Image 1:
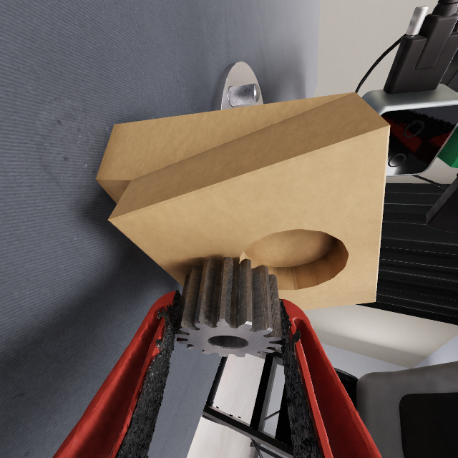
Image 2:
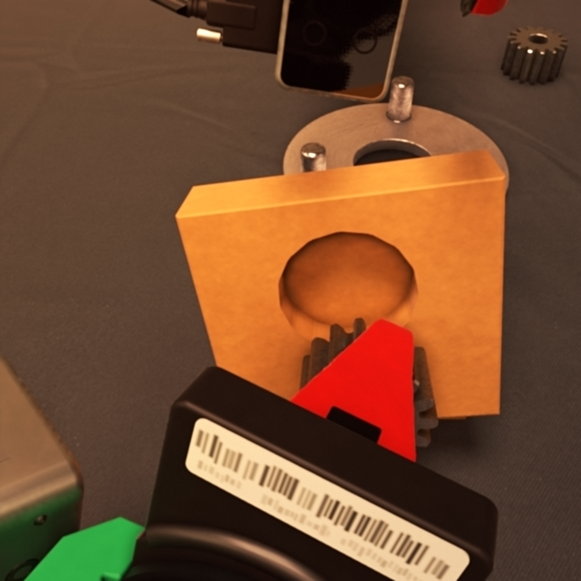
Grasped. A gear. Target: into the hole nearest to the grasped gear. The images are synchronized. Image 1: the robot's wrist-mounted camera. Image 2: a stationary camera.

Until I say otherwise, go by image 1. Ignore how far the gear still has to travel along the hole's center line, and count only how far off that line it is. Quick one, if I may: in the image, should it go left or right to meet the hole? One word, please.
right
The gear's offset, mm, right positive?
-26.4 mm
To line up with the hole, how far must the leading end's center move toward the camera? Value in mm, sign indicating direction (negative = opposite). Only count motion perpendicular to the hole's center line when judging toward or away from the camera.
10.6
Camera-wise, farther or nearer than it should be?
Farther
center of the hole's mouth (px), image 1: (291, 264)
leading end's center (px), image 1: (231, 283)
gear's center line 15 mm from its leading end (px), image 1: (229, 315)
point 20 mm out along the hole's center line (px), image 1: (299, 311)
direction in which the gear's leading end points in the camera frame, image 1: [0.06, -0.72, 0.69]
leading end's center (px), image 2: (364, 368)
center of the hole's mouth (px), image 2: (347, 294)
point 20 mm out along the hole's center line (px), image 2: (347, 330)
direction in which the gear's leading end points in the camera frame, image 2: [0.09, -0.51, 0.85]
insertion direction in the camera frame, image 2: [0.08, -0.51, 0.86]
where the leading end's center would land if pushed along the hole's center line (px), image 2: (364, 365)
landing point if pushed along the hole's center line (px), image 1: (231, 279)
